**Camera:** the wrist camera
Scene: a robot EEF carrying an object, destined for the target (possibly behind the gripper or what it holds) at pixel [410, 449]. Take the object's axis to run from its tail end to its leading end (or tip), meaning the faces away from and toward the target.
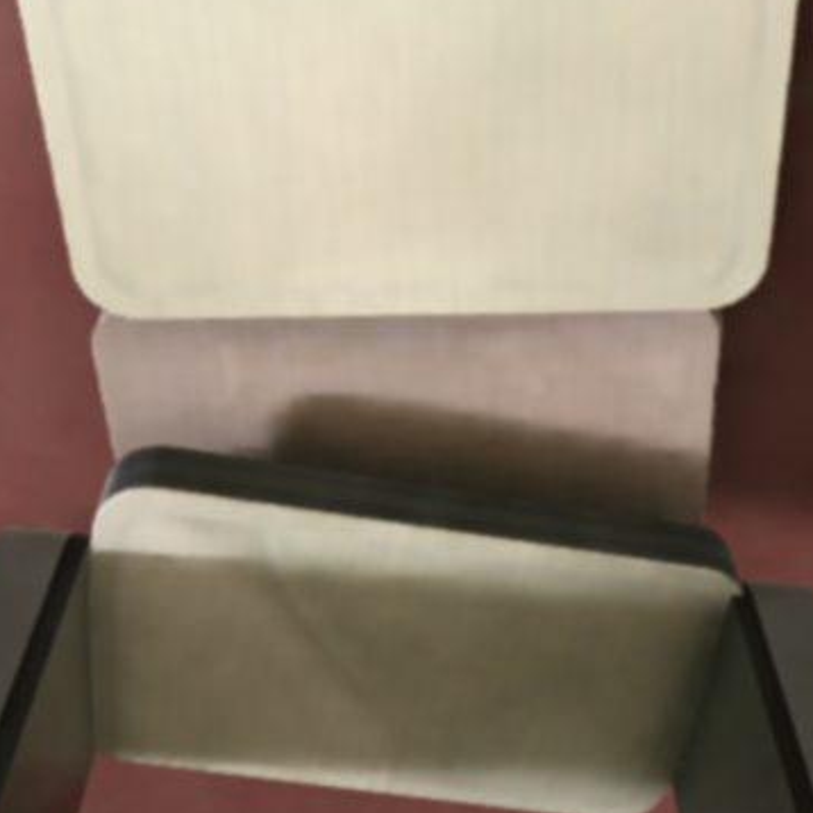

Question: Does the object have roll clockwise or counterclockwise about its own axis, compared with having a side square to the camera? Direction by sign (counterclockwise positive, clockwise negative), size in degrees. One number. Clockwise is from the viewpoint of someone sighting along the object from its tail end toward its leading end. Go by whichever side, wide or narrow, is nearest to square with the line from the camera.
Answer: -10
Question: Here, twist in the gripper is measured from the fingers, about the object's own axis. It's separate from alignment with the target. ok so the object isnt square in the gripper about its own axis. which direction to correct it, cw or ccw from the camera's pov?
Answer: ccw
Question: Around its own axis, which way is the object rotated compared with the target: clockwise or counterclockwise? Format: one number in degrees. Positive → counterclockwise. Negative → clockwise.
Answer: -14
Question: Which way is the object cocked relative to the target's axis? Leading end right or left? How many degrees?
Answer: left, 1 degree
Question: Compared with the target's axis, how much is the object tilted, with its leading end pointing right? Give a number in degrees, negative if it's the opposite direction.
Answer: -1
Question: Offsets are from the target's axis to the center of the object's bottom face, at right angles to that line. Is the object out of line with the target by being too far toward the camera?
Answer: No
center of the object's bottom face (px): (403, 622)
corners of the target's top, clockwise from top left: (78, 301), (728, 288), (701, 579), (138, 587)
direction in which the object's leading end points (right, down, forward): [-0.01, -0.49, 0.87]
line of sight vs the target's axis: 39 degrees
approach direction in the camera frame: [0.01, -0.48, 0.87]
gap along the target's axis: 7.2 mm
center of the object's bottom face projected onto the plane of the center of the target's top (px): (407, 556)
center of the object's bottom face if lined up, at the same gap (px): (406, 511)
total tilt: 1 degree
